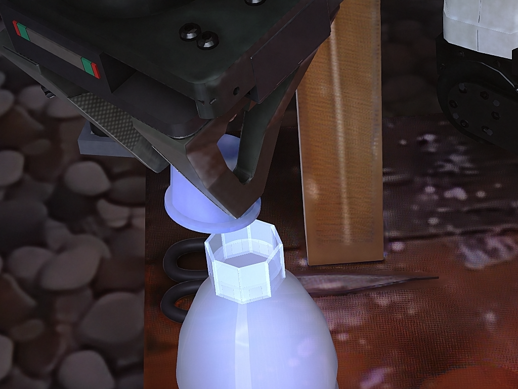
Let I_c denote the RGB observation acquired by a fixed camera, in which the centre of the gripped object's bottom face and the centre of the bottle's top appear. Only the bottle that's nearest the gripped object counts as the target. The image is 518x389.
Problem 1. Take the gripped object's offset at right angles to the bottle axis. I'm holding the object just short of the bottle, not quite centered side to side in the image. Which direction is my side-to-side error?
Leftward.
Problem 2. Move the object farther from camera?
No
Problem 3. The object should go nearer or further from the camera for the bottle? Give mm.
Nearer, 3.2 mm.
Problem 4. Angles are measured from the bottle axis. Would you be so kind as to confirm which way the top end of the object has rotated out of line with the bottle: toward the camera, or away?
Away
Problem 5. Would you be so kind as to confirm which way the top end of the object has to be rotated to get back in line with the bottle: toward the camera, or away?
Toward
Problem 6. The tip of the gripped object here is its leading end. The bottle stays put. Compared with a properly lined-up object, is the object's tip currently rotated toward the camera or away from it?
The tip is rotated 4° toward the camera.
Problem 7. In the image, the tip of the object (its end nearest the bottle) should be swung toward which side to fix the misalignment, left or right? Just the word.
right
